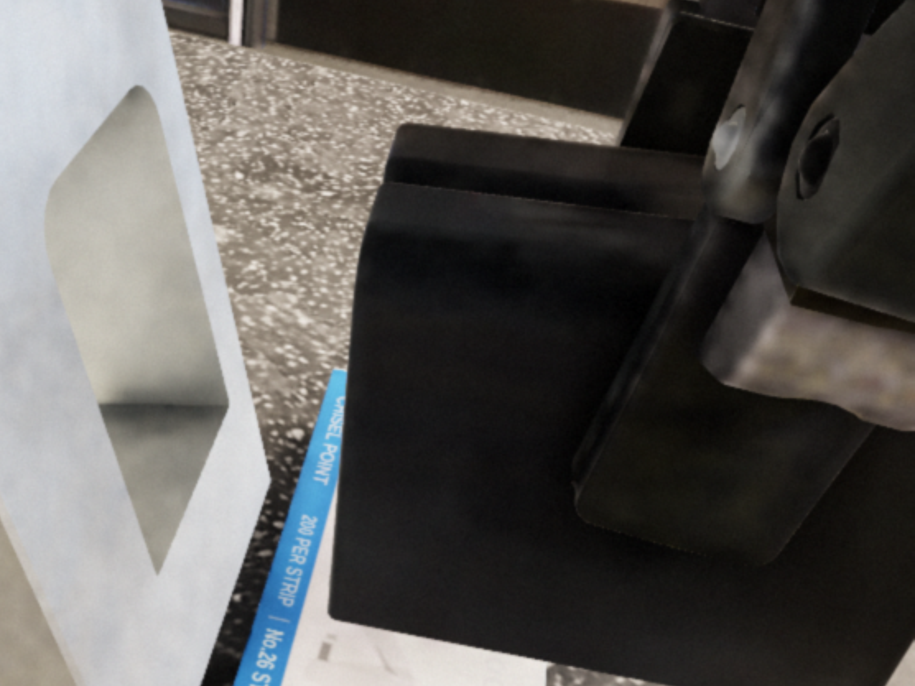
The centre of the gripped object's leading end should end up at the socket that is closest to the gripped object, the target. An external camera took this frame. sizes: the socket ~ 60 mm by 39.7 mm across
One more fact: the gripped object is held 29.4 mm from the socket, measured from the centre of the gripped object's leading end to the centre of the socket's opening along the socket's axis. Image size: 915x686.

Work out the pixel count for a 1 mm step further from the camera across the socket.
2.8
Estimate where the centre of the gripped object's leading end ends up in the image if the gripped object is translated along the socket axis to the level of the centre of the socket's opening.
x=158, y=366
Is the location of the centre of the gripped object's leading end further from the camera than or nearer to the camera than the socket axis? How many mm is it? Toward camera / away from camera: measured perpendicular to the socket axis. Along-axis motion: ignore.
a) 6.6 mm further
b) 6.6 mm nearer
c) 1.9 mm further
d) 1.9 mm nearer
c
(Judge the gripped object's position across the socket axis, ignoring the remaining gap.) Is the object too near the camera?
No
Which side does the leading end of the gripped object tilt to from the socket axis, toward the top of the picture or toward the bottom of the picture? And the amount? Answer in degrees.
up, 8°
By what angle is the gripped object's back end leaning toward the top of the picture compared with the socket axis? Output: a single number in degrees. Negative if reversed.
-8
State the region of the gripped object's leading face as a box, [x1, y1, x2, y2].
[322, 104, 399, 619]
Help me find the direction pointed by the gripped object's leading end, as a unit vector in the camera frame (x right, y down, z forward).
[-0.98, -0.15, 0.16]
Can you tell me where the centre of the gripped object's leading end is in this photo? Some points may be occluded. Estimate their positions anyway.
x=359, y=367
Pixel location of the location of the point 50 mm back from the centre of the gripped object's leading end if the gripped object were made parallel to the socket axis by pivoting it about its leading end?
x=762, y=370
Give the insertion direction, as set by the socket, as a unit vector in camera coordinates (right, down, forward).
[-0.96, -0.01, 0.28]
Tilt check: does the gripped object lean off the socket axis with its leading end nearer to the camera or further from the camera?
nearer
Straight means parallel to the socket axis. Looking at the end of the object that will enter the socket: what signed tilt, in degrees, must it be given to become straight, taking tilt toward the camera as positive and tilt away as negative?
-6°
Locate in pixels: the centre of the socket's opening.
x=152, y=328
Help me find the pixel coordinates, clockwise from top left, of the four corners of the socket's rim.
x=147, y=68, x=230, y=405, x=157, y=578, x=29, y=206
